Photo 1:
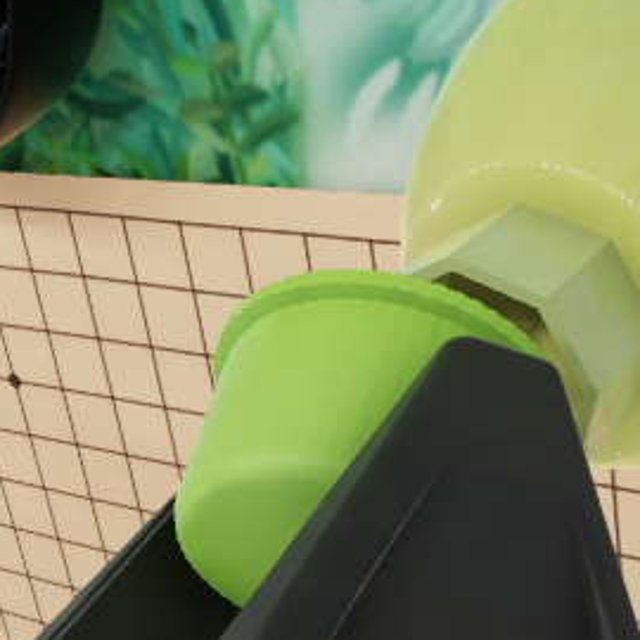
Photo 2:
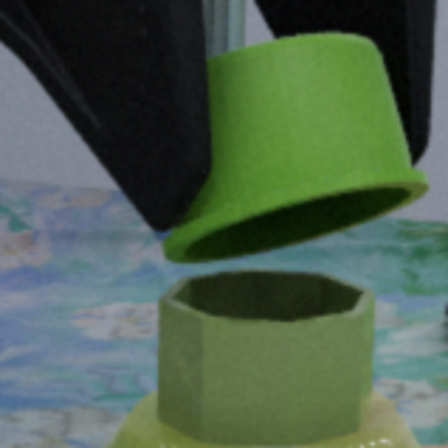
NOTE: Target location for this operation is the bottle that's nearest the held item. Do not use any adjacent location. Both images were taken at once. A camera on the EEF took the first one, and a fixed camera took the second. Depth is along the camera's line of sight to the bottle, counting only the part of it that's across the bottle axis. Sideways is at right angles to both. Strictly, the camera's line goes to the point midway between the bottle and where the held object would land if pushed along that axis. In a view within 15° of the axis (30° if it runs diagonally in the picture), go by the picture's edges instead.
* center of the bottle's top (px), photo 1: (472, 384)
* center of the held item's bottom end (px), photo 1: (390, 393)
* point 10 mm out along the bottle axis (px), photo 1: (421, 431)
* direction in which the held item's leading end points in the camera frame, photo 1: [0.21, -0.76, 0.61]
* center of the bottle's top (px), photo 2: (268, 295)
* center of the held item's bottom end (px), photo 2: (299, 223)
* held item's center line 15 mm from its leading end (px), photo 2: (267, 107)
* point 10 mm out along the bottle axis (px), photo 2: (270, 216)
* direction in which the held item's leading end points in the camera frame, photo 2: [0.28, 0.95, -0.15]
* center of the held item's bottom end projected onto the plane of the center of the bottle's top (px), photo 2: (296, 302)
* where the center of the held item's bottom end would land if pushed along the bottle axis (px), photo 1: (441, 349)
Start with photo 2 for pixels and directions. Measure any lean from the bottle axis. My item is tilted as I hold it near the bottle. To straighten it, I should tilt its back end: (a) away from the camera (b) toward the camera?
b
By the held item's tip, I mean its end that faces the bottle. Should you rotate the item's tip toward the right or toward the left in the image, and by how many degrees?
Toward the left, 16.4°
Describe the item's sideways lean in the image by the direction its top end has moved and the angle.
Left, 16.4°
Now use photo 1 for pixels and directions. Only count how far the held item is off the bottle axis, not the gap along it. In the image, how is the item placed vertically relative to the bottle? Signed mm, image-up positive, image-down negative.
+4.6 mm
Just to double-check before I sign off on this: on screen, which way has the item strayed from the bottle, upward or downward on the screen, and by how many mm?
Upward, 4.6 mm
